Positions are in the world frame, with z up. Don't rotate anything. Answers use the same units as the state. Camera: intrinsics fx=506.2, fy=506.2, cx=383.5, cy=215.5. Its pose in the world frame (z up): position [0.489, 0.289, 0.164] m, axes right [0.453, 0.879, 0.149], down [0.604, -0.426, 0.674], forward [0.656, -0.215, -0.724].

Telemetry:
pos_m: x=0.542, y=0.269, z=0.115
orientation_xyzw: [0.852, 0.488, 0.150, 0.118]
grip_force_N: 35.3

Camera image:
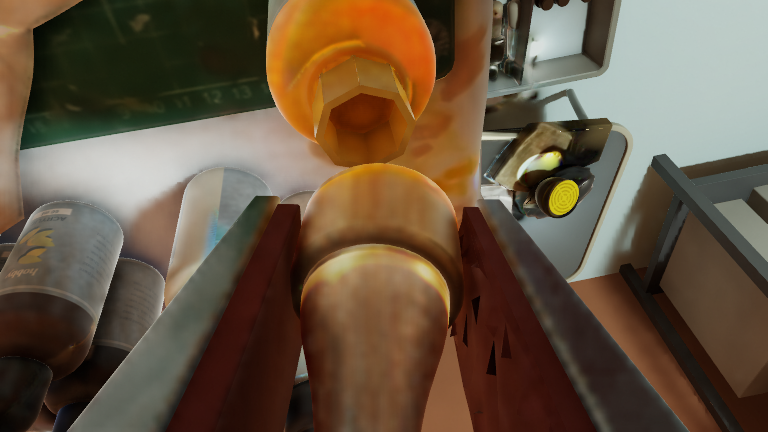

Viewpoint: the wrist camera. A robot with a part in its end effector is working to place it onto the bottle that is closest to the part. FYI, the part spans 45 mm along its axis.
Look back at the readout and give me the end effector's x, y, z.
x=0.542, y=0.269, z=0.115
